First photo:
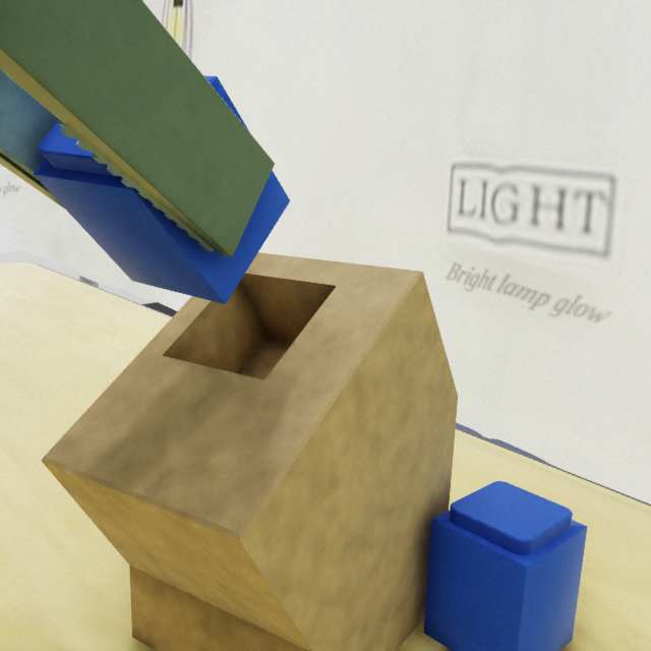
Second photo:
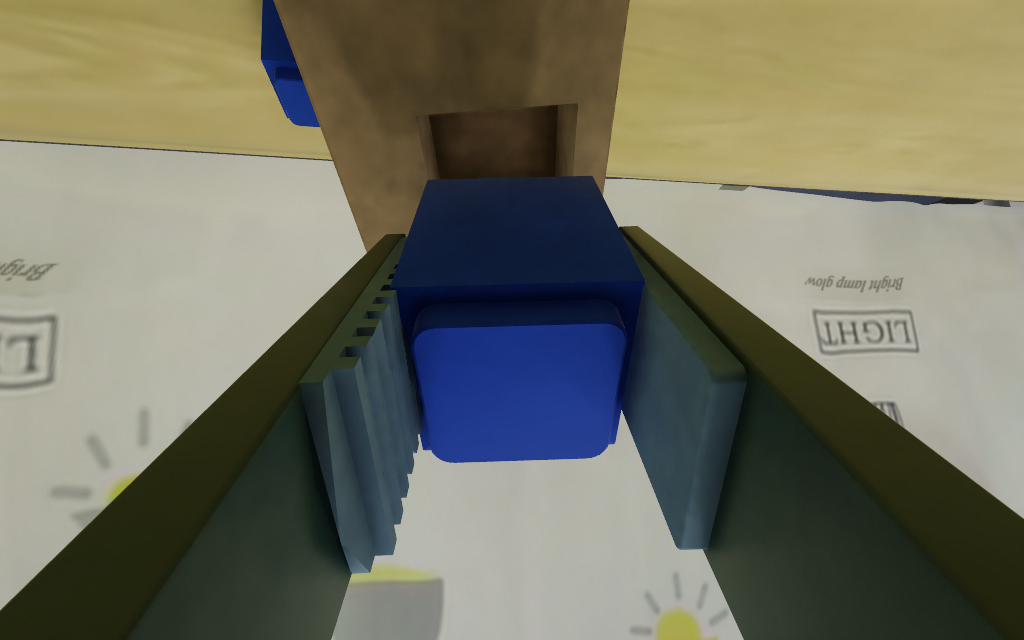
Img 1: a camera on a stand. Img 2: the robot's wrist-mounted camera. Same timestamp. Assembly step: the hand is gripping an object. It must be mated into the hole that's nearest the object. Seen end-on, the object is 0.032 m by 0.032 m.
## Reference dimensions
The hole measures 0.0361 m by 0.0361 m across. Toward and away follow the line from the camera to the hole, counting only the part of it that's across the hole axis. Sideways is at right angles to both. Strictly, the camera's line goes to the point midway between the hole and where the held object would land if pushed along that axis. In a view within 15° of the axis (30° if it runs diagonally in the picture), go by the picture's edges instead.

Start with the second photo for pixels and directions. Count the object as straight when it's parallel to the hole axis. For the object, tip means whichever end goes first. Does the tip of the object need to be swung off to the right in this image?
No.
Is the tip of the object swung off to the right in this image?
Yes.
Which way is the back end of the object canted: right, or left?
It's canted left.
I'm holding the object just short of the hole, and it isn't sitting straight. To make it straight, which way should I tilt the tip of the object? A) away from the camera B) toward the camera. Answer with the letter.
B
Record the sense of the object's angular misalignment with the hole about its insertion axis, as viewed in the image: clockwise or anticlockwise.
clockwise
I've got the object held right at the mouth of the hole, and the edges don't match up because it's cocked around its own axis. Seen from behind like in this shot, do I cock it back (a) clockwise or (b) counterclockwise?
b
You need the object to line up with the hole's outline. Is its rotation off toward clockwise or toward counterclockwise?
It's off toward clockwise.
